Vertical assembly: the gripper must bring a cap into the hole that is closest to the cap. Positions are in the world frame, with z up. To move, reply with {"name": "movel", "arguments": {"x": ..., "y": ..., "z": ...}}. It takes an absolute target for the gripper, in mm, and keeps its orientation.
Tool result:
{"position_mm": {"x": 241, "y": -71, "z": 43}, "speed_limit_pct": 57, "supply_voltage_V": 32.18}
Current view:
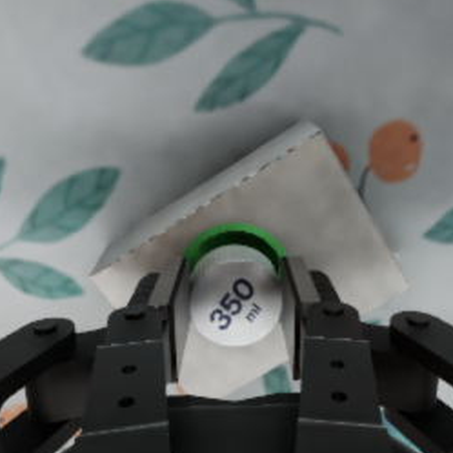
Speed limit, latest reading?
57%

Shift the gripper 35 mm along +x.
{"name": "movel", "arguments": {"x": 276, "y": -71, "z": 43}}
